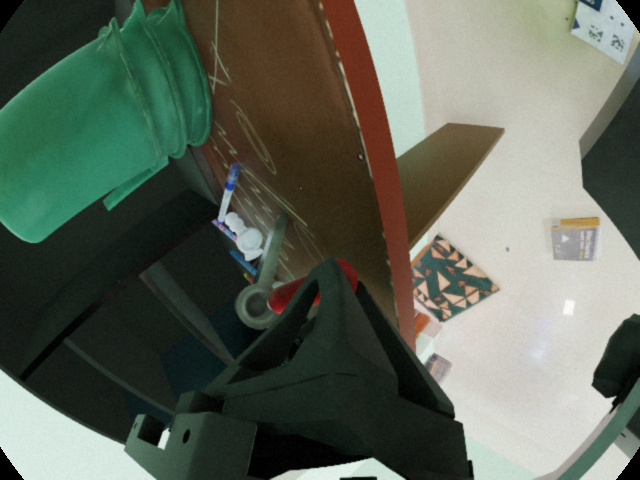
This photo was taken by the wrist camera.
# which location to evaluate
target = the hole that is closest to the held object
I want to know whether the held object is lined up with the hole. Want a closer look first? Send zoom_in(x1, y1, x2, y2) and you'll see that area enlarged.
zoom_in(220, 240, 320, 340)
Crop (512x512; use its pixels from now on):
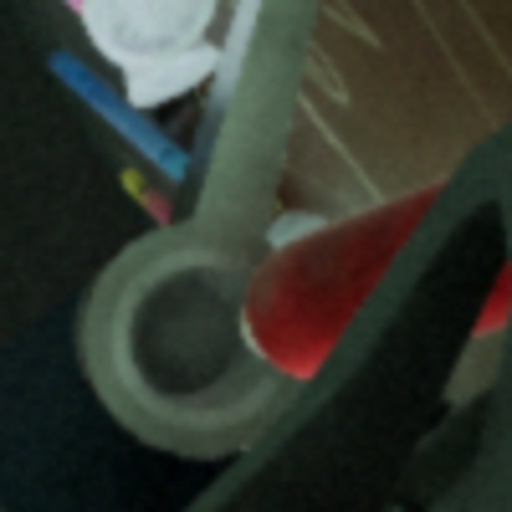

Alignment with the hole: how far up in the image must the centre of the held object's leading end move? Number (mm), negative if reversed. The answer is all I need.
-2

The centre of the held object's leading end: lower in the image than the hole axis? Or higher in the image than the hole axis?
Higher

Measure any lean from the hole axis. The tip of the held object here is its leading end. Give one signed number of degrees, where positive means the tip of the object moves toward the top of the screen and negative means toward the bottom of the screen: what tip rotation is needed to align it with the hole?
12

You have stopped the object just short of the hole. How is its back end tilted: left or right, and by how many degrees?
Right, 23°

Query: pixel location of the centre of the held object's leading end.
(268,325)

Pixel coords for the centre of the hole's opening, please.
(202,338)

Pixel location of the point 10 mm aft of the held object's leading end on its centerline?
(312,309)

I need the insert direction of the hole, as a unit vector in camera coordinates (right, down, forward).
[-0.34, 0.23, 0.91]

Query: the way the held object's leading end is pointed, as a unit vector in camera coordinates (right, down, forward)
[-0.68, 0.37, 0.64]

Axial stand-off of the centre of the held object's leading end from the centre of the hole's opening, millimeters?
Hard to tell when looking along the axis: roughly 0 to 15 mm. A side view would help.

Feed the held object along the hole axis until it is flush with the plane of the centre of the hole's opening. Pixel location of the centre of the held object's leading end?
(262,324)

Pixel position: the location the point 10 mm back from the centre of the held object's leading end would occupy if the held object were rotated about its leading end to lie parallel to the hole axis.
(281,325)
